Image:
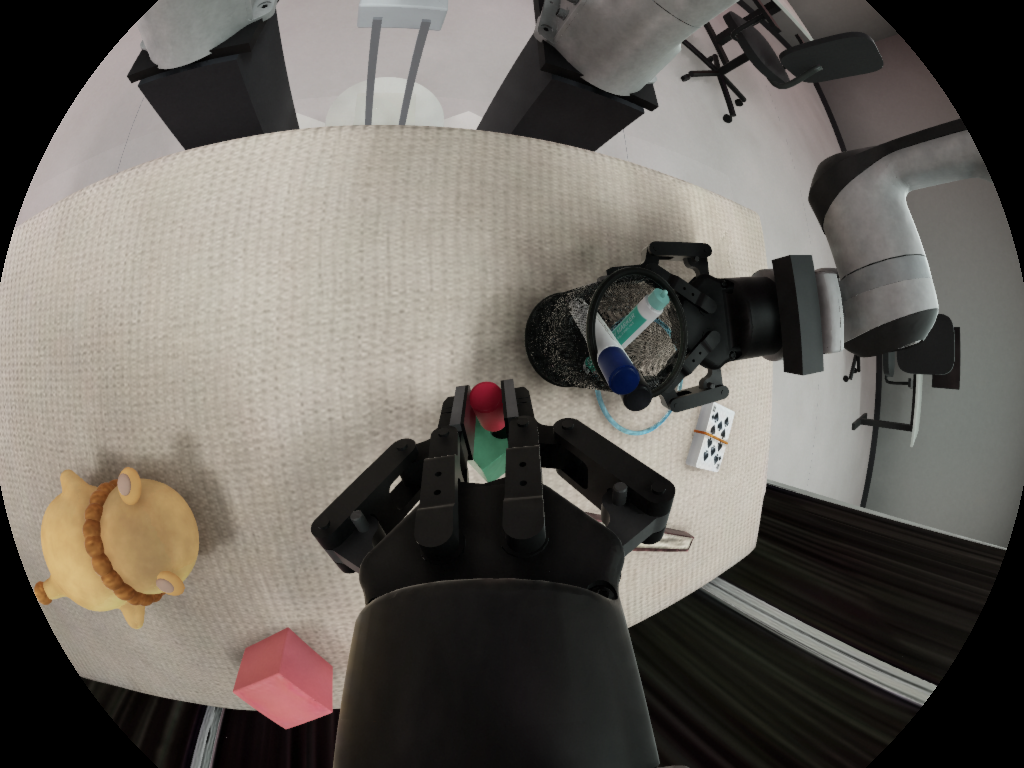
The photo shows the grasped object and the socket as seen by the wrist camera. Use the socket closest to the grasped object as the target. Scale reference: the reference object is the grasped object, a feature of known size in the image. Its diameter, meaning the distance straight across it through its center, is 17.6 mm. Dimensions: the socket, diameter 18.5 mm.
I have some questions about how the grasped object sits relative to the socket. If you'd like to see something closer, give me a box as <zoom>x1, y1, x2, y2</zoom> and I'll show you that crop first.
<zoom>460, 350, 560, 450</zoom>
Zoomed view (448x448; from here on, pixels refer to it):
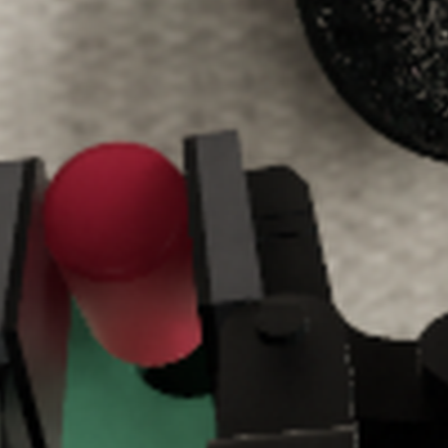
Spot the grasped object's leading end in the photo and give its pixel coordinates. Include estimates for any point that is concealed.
(152, 306)
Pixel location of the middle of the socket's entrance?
(190, 337)
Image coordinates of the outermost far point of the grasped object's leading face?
(138, 248)
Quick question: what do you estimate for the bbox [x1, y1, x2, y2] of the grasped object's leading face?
[89, 246, 217, 368]
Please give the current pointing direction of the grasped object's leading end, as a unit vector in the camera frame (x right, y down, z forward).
[0.09, 0.42, 0.90]
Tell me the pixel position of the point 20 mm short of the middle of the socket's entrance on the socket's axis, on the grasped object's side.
(176, 277)
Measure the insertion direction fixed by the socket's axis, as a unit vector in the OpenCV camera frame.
[0.06, 0.49, 0.87]
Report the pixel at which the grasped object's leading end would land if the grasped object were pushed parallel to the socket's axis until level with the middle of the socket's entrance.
(163, 345)
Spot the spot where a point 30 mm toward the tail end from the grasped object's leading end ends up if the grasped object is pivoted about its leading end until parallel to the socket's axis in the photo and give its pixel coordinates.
(125, 203)
